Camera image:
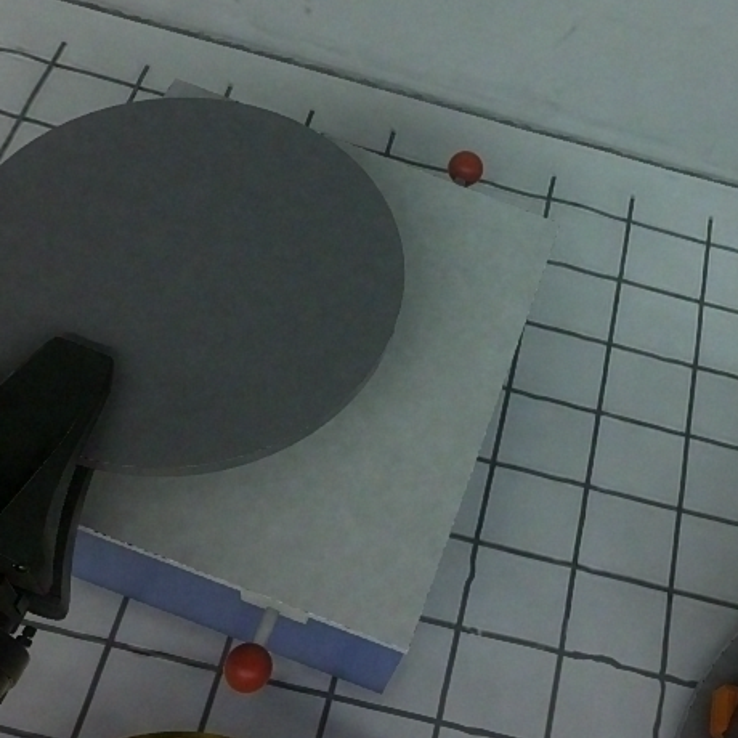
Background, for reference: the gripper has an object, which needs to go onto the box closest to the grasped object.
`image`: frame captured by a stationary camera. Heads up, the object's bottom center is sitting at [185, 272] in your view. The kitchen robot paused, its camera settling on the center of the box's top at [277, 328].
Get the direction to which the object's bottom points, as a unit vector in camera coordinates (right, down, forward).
[-0.18, 0.57, 0.80]

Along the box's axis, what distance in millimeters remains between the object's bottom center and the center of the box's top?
38 mm

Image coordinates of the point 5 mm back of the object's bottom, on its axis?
[184, 264]

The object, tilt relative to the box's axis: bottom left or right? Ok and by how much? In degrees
Left, 1°

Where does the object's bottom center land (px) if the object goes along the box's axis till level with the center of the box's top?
[192, 322]

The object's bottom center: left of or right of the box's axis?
Left

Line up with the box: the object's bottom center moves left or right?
Right

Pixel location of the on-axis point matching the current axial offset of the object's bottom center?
[277, 279]

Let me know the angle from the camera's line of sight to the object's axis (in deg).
34°

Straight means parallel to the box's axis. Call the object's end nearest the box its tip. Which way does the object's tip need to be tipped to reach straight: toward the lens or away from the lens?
Away from the lens, by 4°.

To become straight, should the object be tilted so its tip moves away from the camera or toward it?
It should be tilted so its tip moves away from the camera.
